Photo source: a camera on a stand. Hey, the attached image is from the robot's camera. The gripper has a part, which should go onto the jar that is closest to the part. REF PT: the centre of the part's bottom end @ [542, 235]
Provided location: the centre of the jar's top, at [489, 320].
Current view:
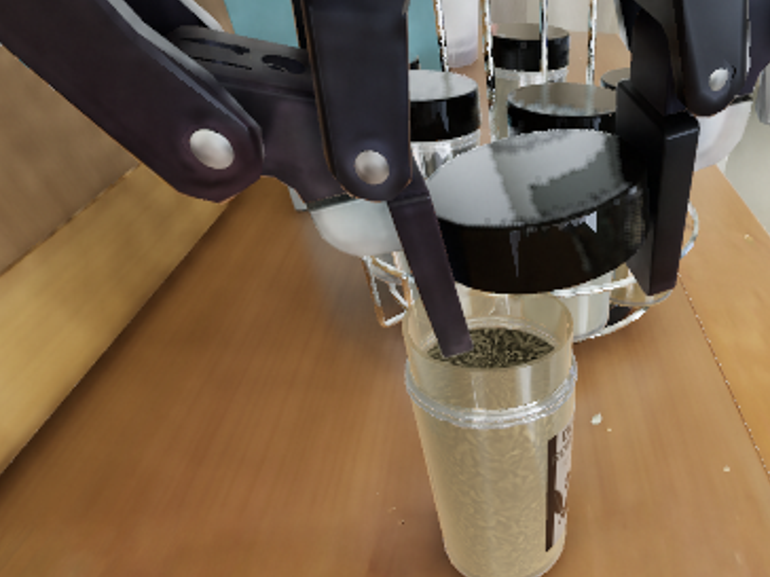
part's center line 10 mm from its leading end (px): [534, 186]
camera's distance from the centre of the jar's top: 13.0 cm
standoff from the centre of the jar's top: 19 mm
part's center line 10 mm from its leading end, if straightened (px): [543, 184]
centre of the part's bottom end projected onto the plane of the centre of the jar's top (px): [542, 316]

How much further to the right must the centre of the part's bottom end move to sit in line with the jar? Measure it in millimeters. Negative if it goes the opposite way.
-12

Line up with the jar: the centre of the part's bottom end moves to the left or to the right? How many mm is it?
12 mm left

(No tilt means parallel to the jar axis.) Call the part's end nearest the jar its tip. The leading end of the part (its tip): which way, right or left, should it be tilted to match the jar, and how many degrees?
Left, 10.5°

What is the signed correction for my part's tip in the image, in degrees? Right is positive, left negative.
-10.5°
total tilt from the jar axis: 10.6 degrees
